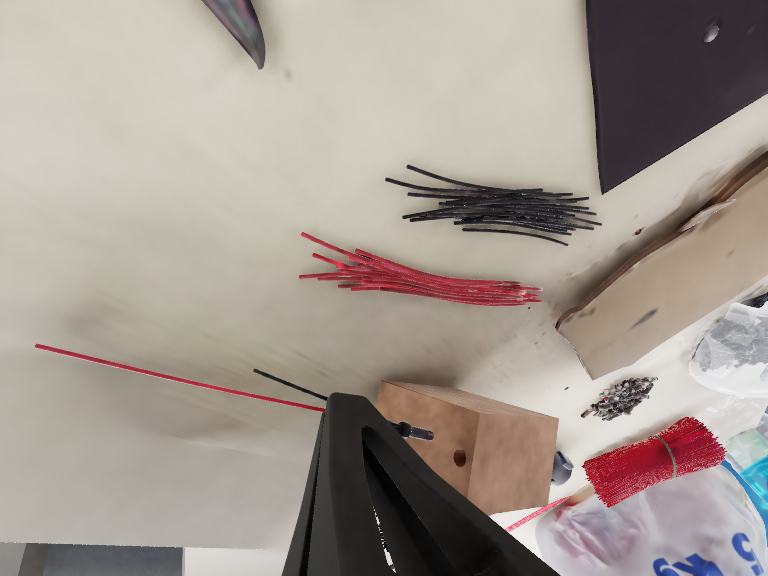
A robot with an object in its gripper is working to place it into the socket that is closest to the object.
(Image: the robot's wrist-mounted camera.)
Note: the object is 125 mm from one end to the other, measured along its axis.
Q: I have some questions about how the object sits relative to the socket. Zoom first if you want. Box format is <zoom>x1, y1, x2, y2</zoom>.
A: <zoom>380, 370, 500, 490</zoom>
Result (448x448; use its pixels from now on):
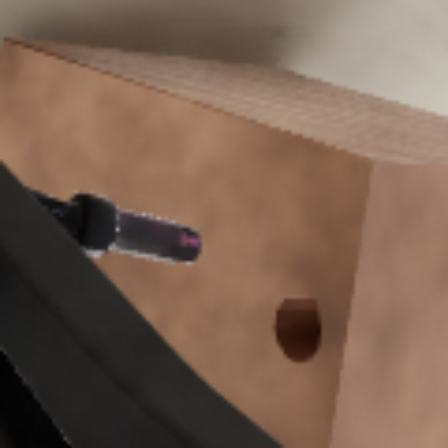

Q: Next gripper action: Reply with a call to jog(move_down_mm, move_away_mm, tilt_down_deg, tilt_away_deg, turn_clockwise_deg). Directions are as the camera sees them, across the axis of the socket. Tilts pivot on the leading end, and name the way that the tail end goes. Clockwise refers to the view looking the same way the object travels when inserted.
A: jog(7.7, 0.1, 10, -6, 0)
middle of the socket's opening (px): (299, 326)
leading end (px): (194, 247)
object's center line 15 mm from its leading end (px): (72, 217)
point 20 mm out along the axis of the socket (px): (158, 330)
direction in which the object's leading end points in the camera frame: [0.84, 0.34, 0.43]
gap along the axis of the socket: 15 mm
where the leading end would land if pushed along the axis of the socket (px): (295, 248)
